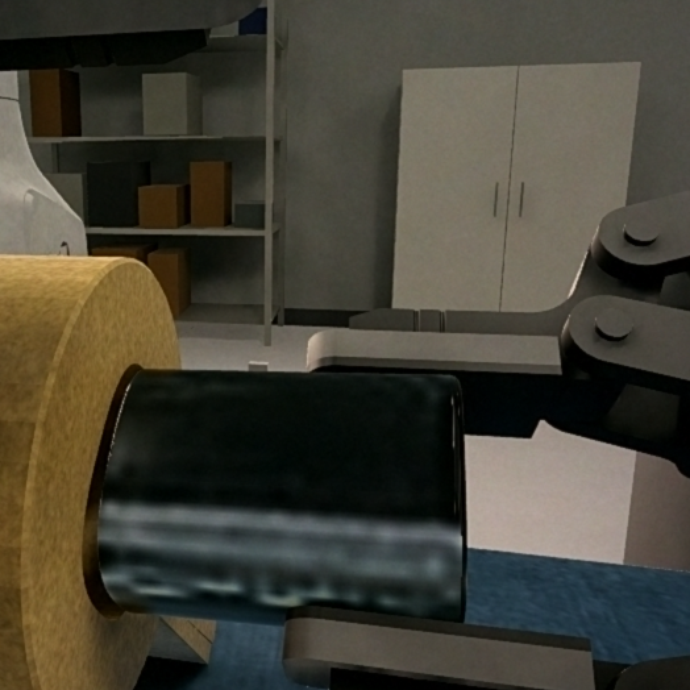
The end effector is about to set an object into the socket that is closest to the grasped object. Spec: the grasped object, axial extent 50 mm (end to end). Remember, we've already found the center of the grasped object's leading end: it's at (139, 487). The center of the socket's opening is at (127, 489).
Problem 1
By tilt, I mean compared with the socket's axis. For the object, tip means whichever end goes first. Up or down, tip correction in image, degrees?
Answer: Up 2°
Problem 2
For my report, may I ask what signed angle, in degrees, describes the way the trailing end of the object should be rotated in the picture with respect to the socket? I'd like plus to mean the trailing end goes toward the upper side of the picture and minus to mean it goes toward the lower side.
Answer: -2°
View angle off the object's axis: 71°
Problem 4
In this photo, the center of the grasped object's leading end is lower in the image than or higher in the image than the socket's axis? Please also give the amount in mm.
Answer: Higher, 0.4 mm
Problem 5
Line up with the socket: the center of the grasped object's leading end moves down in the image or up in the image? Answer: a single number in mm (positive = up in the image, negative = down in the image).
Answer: -0.4
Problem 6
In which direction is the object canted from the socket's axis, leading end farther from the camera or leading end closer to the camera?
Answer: Farther
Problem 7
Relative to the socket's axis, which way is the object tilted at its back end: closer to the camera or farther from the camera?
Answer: Closer
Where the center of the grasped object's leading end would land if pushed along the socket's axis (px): (128, 486)
